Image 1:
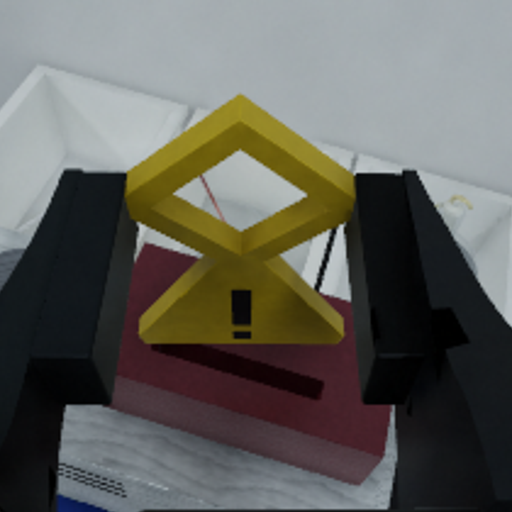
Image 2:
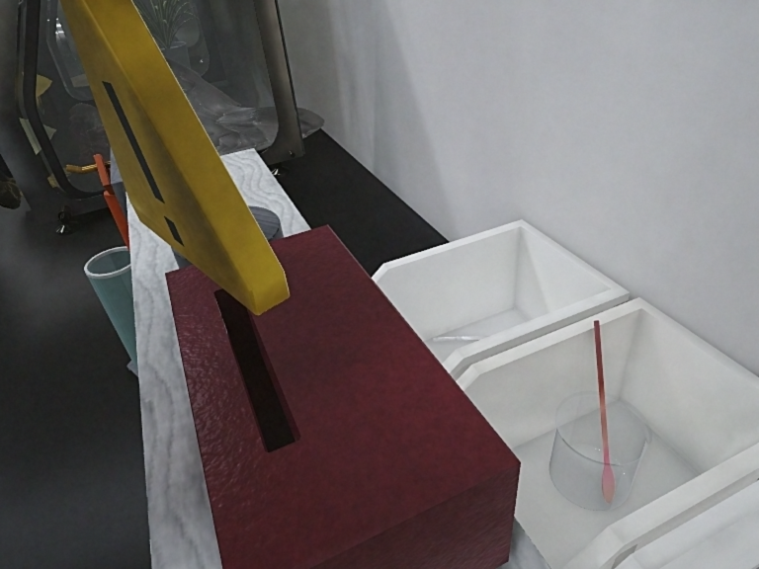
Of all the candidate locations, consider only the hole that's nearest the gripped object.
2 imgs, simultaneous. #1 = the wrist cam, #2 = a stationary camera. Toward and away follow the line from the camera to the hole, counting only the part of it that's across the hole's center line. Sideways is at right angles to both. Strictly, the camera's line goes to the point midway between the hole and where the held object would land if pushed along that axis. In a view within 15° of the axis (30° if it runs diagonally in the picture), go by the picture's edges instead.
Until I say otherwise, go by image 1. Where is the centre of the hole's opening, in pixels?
(237, 365)
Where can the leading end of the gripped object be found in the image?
(242, 334)
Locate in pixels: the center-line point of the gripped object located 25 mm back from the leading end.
(241, 297)
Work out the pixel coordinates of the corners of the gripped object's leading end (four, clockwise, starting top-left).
(145, 323), (337, 324), (339, 344), (143, 344)
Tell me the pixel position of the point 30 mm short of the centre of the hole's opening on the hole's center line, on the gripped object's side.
(242, 326)
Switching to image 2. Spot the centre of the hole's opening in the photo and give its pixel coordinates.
(249, 352)
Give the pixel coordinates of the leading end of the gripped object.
(203, 253)
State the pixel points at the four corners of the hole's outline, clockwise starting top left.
(213, 291), (238, 283), (302, 438), (265, 454)
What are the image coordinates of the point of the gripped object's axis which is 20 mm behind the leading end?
(164, 164)
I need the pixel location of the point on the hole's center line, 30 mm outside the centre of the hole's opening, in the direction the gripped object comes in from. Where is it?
(215, 250)
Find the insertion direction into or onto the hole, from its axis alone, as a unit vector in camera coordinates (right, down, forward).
[0.09, 0.80, 0.59]
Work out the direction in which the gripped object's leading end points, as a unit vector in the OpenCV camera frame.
[0.16, 0.81, 0.57]
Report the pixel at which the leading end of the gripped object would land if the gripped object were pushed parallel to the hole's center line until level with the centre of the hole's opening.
(239, 357)
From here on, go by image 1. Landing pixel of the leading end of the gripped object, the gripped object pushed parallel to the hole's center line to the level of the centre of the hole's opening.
(237, 373)
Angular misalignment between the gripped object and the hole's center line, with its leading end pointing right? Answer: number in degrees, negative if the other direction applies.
3
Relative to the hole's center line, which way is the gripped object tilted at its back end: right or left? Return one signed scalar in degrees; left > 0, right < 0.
3
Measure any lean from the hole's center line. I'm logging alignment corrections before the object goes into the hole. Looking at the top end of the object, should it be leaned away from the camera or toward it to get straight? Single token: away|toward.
away
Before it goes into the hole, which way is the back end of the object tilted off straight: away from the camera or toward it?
The back end is tilted 3° toward the camera.
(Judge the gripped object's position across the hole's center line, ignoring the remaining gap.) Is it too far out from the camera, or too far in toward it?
Too far in toward the camera, 2.8 mm.
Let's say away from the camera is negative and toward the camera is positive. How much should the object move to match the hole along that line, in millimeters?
-2.8 mm
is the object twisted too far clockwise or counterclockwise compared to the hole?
counterclockwise
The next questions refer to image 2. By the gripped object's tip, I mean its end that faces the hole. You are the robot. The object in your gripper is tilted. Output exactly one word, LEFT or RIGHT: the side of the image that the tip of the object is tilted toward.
RIGHT
